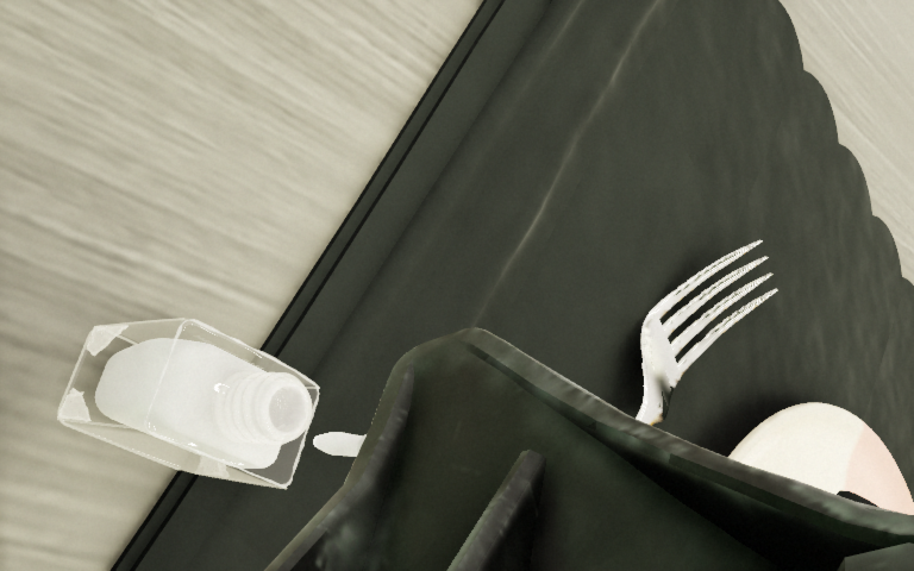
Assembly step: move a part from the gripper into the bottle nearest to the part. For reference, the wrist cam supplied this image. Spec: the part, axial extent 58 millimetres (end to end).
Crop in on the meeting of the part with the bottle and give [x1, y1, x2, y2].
[230, 330, 430, 530]
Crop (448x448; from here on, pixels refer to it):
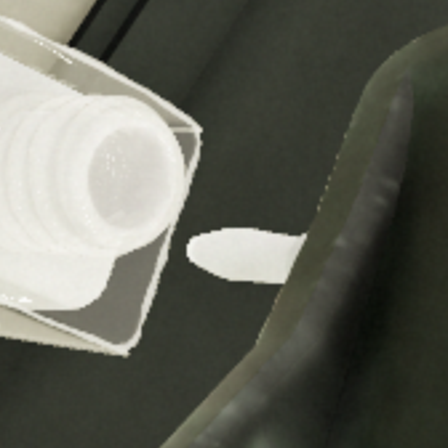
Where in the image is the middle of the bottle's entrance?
(131, 178)
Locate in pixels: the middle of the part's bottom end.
(199, 249)
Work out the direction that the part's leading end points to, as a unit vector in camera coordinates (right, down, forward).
[-0.71, 0.02, 0.70]
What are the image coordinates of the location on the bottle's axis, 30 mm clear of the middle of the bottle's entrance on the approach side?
(424, 193)
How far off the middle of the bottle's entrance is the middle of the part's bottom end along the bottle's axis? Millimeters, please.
3 mm
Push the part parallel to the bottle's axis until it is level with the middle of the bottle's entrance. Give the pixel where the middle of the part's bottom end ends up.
(172, 247)
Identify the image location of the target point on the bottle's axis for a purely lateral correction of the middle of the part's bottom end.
(158, 179)
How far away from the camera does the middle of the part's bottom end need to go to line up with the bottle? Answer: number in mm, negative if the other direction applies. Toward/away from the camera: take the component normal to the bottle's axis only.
-4
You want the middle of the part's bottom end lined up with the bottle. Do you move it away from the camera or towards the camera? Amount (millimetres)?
4 mm towards
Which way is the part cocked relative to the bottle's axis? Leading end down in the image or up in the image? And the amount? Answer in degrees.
1° up
